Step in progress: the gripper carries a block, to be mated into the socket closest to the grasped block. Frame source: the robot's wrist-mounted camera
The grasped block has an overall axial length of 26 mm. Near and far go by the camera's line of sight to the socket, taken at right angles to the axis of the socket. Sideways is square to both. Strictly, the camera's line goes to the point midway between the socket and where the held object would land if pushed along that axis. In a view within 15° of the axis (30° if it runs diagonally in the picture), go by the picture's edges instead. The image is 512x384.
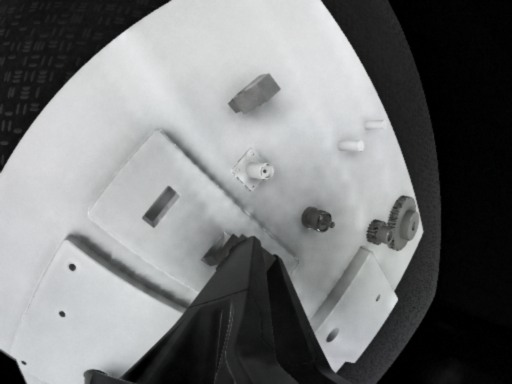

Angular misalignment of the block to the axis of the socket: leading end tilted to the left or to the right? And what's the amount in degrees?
Left, 1°
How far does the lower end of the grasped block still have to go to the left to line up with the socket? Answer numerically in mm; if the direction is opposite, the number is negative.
3.9
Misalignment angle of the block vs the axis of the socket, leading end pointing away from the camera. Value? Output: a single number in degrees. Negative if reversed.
0
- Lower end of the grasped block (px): (228, 250)
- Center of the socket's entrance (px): (219, 251)
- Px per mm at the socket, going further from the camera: 1.7
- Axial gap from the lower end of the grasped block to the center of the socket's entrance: 1.6 mm
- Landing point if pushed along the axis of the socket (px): (227, 249)
